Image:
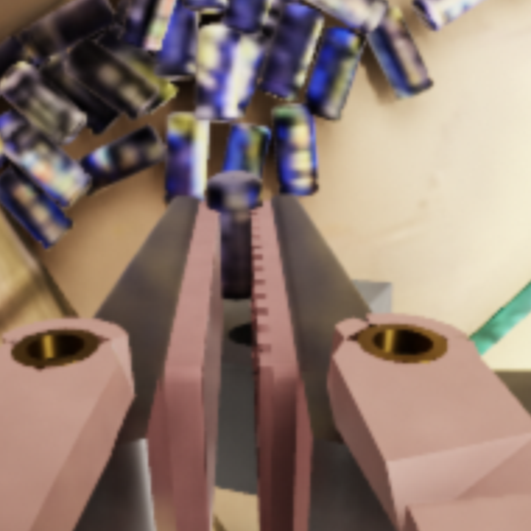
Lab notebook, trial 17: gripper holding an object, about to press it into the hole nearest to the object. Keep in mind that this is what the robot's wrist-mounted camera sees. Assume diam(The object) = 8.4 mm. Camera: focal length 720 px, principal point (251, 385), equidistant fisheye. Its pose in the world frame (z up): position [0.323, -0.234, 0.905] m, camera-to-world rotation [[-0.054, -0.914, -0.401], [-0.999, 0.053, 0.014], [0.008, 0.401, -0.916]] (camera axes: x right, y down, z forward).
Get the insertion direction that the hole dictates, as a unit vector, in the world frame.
[-1.00, 0.00, 0.00]
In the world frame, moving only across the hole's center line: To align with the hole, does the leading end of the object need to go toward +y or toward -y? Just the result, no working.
-y
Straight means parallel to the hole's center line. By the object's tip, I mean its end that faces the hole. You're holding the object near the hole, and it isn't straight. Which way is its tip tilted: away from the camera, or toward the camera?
away
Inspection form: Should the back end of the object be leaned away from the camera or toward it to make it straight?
The back end should be leaned 10° away from the camera.
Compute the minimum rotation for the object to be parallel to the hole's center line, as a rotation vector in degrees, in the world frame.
[0, 10, 2]
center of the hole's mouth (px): (265, 332)
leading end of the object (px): (237, 290)
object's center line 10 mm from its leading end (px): (235, 231)
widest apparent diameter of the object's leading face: 53 px
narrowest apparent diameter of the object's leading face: 24 px
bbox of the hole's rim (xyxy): [227, 320, 303, 346]
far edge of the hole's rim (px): (264, 320)
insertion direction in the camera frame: [0.05, 0.91, 0.40]
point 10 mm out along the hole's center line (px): (262, 271)
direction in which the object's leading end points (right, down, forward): [0.02, 0.83, 0.56]
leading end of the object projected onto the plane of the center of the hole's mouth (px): (240, 334)
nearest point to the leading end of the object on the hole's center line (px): (263, 289)
